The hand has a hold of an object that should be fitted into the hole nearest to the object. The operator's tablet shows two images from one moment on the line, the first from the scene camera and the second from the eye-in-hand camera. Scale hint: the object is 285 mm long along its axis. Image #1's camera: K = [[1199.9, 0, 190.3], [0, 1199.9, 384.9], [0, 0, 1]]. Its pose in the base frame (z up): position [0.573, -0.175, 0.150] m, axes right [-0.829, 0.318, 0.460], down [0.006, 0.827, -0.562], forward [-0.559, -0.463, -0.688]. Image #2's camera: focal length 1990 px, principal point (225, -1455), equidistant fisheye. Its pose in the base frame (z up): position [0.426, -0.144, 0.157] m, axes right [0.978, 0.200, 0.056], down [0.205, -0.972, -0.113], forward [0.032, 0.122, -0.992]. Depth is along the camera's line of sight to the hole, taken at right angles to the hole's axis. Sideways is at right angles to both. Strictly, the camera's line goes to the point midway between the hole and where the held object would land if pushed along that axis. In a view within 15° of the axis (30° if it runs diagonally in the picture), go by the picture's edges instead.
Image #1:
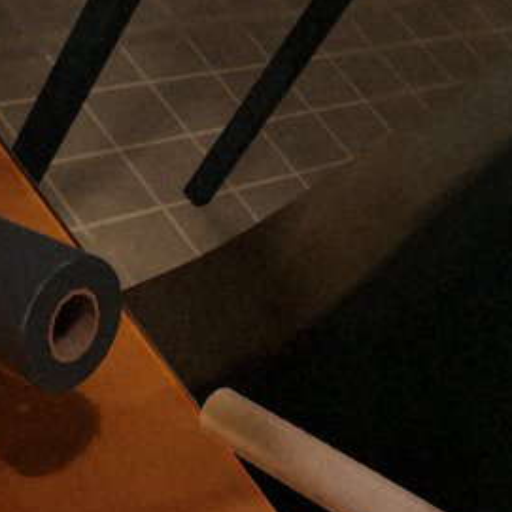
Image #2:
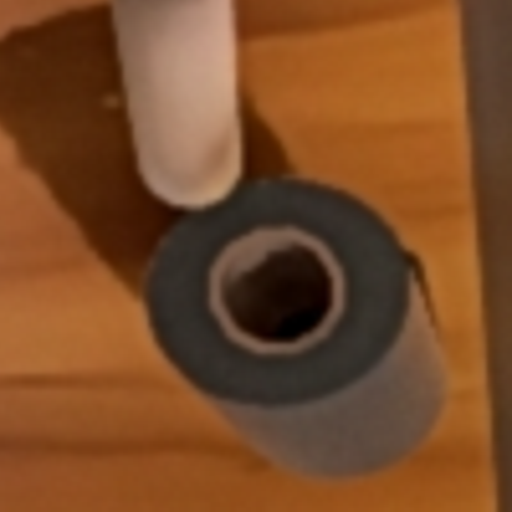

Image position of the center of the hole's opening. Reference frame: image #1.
(74, 325)
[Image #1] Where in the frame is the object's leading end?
(215, 411)
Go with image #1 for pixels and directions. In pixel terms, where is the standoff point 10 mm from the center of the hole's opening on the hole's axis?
(115, 344)
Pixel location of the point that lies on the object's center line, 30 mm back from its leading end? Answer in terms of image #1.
(351, 488)
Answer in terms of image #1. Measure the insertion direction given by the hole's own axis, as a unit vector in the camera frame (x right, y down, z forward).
[-0.77, -0.36, 0.52]
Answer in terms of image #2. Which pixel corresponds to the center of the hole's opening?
(276, 290)
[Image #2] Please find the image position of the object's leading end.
(190, 163)
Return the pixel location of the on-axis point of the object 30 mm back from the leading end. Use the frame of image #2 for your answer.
(179, 50)
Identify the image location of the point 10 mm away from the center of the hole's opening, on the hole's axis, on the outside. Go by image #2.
(262, 267)
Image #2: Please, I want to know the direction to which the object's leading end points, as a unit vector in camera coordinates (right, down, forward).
[0.01, 0.90, 0.43]
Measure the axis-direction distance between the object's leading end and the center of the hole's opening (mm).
30.9 mm
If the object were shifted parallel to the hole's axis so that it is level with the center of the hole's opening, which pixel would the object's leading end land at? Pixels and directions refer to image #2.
(242, 247)
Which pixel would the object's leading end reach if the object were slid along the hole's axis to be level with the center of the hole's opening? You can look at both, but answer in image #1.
(83, 348)
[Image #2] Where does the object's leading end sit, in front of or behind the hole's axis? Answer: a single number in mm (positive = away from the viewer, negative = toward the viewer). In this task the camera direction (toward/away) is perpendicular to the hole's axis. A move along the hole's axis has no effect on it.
6.0
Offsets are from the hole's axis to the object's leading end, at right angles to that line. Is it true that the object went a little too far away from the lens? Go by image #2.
Yes
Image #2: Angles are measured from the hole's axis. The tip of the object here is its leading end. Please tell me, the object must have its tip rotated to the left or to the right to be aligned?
To the right.
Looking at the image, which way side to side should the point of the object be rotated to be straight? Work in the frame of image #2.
Right
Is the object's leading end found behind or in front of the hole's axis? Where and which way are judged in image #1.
Behind
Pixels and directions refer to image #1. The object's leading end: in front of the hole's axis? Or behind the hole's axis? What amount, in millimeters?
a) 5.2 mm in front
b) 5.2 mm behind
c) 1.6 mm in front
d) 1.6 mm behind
b
